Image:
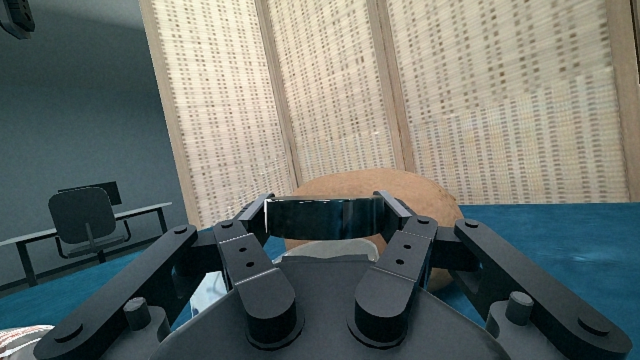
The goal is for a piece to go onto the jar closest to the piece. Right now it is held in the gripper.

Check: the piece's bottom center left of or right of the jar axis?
right

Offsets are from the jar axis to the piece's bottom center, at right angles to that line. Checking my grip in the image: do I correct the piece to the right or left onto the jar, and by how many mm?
Left, 5.2 mm

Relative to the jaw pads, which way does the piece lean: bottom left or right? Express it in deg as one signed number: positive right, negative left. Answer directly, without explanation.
0

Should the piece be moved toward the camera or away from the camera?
toward the camera

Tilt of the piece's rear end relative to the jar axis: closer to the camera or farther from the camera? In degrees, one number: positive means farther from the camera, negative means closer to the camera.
+5

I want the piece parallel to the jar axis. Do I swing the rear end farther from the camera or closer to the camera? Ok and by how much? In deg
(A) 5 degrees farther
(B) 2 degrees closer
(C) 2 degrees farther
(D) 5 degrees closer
D

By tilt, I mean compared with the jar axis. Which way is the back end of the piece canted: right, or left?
It's canted right.

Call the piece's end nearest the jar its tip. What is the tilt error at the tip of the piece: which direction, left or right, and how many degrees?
Left, 11°

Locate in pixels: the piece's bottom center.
(324, 227)

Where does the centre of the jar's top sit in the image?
(320, 256)

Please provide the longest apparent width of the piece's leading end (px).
119 px

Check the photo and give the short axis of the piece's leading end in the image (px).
21 px

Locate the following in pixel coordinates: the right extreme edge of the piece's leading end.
(382, 226)

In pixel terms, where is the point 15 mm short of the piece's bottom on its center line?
(324, 200)

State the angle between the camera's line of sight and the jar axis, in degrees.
69 degrees

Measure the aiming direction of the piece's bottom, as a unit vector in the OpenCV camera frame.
[0.02, 1.00, -0.03]

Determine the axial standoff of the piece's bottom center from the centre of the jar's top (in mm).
11.0 mm

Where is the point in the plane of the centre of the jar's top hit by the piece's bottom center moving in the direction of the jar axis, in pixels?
(328, 246)

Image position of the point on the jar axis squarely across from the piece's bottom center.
(316, 236)

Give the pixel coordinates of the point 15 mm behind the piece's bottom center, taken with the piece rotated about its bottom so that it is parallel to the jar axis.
(318, 201)
